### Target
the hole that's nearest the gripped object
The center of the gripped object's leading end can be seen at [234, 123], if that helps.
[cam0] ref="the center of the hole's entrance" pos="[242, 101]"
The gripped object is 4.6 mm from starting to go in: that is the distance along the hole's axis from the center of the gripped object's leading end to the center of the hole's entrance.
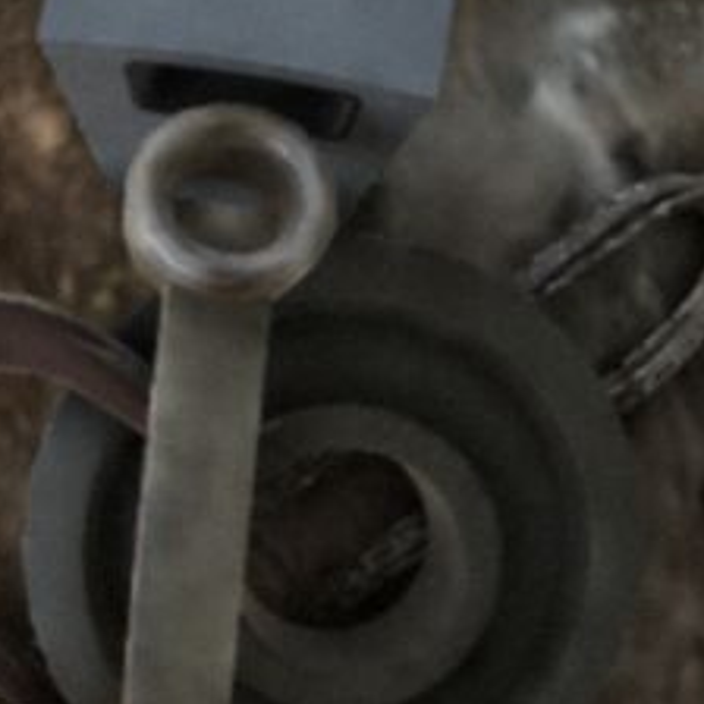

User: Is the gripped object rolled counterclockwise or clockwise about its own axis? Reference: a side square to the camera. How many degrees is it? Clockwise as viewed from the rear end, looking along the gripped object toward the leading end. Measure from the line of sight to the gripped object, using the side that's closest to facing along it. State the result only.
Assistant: 8 deg clockwise
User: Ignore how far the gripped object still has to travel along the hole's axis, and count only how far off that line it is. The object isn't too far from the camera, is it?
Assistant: No, it isn't.
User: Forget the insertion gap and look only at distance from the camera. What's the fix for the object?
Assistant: Move it away from the camera.
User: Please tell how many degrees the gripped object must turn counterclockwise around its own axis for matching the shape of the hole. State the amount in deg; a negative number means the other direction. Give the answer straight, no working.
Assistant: 8
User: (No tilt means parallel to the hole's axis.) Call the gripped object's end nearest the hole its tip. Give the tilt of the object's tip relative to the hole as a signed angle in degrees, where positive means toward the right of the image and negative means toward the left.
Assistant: -4°
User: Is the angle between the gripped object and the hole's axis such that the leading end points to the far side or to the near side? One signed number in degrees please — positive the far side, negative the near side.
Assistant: 8
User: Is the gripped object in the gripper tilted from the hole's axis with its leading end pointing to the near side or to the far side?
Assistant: Far side
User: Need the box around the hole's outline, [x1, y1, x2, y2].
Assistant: [133, 61, 356, 140]
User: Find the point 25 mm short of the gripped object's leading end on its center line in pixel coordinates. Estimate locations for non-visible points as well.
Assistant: [219, 284]
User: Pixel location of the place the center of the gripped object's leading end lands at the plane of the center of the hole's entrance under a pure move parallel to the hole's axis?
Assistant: [239, 94]
